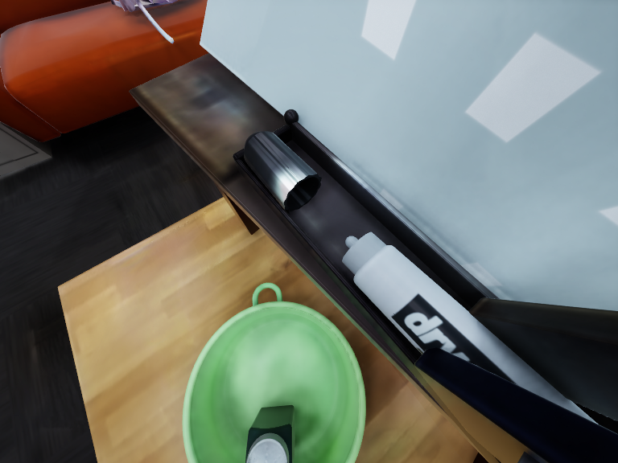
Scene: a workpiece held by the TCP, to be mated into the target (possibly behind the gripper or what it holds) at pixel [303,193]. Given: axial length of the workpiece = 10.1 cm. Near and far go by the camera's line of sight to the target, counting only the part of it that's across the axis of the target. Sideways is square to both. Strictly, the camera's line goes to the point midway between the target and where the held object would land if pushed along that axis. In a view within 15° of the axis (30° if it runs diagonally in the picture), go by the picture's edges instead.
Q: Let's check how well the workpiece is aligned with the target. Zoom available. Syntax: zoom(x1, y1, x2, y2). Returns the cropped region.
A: zoom(240, 60, 510, 330)
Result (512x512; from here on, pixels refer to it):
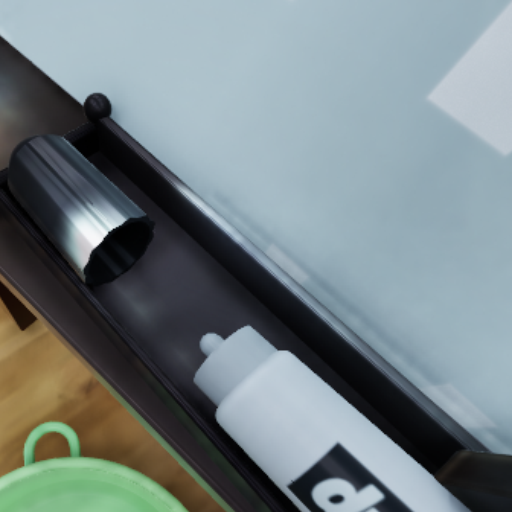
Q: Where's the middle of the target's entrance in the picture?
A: [120, 252]
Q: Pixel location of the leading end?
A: [203, 336]
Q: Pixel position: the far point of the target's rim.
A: [131, 264]
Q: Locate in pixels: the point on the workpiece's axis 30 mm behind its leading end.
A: [337, 465]
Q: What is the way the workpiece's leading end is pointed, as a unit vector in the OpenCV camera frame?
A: [-0.63, -0.66, 0.41]
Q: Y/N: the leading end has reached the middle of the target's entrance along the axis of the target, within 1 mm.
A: No
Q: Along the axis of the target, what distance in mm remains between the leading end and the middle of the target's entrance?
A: 23.7 mm
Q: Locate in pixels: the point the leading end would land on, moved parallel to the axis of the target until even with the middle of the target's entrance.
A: [124, 253]
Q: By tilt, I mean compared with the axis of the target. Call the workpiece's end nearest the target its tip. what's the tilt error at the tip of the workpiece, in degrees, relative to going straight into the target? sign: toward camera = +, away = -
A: -6°
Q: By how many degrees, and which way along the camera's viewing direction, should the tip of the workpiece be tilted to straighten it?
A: 6° toward the camera
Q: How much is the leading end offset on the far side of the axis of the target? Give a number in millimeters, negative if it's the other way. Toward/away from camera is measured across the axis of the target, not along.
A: 1.6
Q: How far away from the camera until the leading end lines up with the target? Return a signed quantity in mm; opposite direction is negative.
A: -1.6
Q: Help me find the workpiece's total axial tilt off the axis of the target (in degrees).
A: 6°
